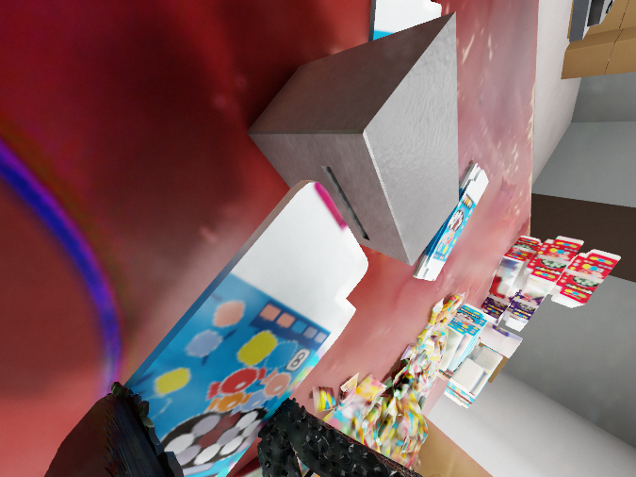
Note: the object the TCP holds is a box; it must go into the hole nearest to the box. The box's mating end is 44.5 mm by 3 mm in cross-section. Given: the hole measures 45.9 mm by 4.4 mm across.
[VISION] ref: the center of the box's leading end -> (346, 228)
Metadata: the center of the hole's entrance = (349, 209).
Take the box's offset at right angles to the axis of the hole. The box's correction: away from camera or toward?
Away from the camera.
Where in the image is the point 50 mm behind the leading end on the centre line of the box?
(237, 361)
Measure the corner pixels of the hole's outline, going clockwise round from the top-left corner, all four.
(321, 165), (329, 166), (370, 240), (363, 238)
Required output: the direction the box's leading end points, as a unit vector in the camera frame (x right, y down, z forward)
[0.64, -0.77, 0.03]
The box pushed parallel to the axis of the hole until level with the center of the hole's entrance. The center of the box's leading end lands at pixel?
(378, 186)
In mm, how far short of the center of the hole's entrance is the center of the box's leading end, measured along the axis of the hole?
15.8 mm
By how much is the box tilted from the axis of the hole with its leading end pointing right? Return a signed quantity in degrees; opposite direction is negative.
2.3
